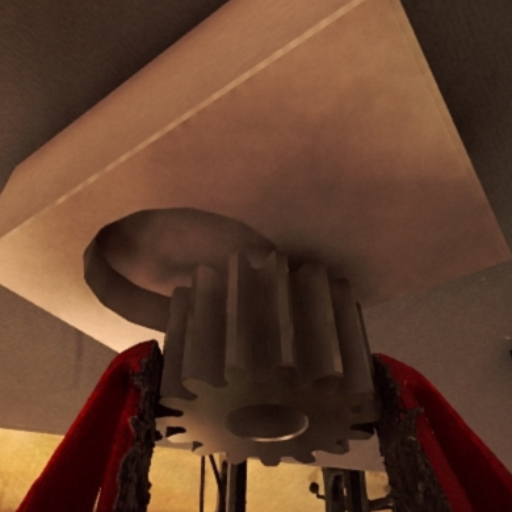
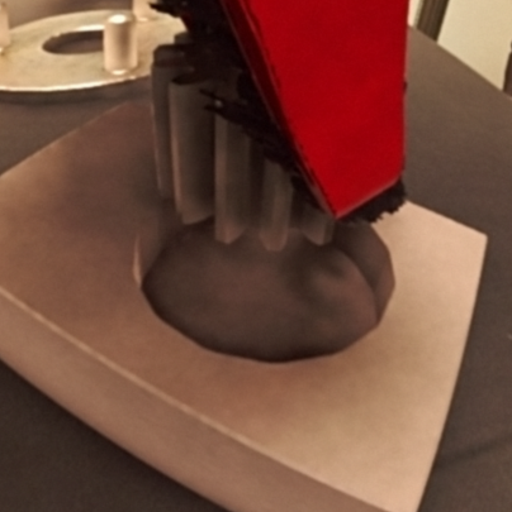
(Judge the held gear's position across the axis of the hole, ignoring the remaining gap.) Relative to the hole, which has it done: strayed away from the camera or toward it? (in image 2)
away

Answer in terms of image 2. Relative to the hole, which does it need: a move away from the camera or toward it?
toward

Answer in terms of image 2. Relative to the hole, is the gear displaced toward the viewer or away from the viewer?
Away from the viewer

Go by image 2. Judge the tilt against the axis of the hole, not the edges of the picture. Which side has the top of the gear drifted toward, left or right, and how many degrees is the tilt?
Left, 3°

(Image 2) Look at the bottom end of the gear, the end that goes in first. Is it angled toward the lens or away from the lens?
away

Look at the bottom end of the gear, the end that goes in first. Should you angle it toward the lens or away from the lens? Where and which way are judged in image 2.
toward

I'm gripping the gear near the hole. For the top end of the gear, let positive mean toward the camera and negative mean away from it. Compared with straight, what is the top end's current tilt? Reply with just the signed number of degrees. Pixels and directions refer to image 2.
2
